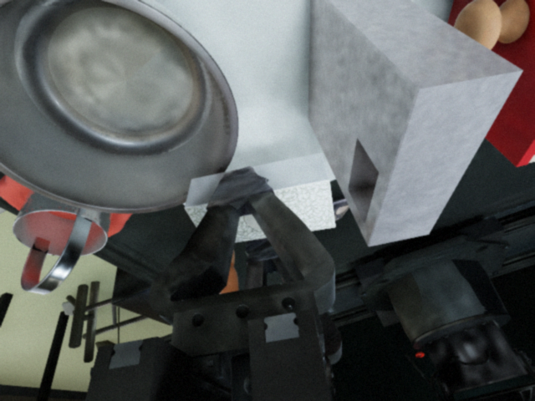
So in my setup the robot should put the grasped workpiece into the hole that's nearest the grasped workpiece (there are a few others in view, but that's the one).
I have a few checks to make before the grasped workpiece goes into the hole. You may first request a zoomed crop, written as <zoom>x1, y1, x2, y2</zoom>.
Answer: <zoom>130, 70, 390, 330</zoom>
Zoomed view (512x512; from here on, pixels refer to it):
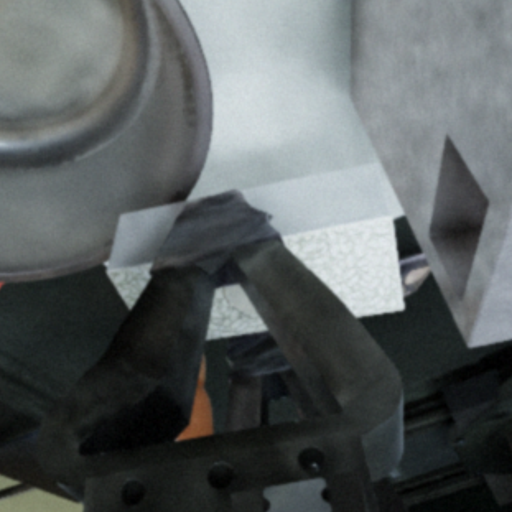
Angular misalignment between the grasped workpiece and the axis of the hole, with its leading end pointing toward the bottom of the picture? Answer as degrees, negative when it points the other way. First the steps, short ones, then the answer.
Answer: Leading end at (391, 237)
50 mm back along its center line: (209, 272)
If it were straight, that would be at (203, 273)
The difference has a component of 0.5 px toward the bottom of the picture
At about 3.75 px/mm, that's 0.5 / 3.75 = 0.1 mm
Its back end leans asin(0.1 / 50) = 0° that way
So: 0
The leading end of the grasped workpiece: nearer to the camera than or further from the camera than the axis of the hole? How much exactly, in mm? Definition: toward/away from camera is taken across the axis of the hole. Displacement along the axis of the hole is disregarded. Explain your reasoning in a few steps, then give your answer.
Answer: Leading end at (391, 237), hole at (454, 221)
Gap along the axis ≈ 11.6 mm
Pushed straight in, it lands at (433, 228)
Its miss has a component of 21.6 px further from the camera
Scale that way ≈ 1.4 px/mm
Offset = 21.6 / 1.4 = 15.4 mm
So: 15.4 mm further
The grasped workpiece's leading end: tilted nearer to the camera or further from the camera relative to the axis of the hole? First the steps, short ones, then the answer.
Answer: If it were straight, the grasped workpiece would be seen about 75° from end-on
It's seen about 86° from end-on
Its back end leans 86 - 75 = 11° further from the camera, so its leading end points nearer to the camera
So: Nearer
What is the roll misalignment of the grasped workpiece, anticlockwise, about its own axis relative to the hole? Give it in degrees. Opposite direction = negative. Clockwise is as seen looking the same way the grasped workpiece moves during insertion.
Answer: 7
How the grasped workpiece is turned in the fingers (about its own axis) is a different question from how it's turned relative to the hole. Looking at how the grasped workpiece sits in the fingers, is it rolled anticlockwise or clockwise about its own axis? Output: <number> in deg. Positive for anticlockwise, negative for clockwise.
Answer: 7
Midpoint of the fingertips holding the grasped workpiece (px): (244, 246)
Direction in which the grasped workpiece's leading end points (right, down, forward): [0.97, -0.19, -0.14]
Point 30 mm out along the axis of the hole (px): (331, 245)
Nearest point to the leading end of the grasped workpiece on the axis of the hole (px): (407, 230)
